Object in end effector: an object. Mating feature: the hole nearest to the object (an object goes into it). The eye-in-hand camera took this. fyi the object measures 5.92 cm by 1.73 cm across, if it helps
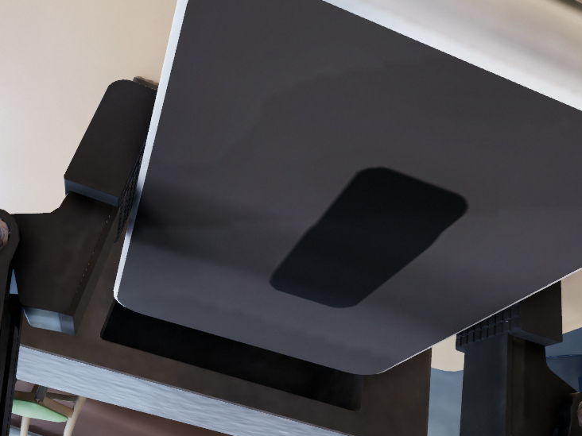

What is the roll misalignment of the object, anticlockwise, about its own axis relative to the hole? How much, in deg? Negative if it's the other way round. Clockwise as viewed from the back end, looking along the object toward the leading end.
0
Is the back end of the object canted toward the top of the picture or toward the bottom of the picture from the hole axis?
up
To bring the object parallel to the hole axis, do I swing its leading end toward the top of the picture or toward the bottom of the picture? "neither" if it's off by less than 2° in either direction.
up
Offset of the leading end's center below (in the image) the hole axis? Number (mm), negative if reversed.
-3.5
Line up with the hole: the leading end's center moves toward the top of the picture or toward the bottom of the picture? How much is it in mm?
down, 3.5 mm
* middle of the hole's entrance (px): [246, 334]
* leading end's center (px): [254, 307]
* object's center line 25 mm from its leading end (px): [291, 264]
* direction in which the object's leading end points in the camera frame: [-0.35, 0.51, 0.79]
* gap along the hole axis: 9.1 mm
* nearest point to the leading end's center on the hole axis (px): [258, 324]
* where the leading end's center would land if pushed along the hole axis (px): [243, 318]
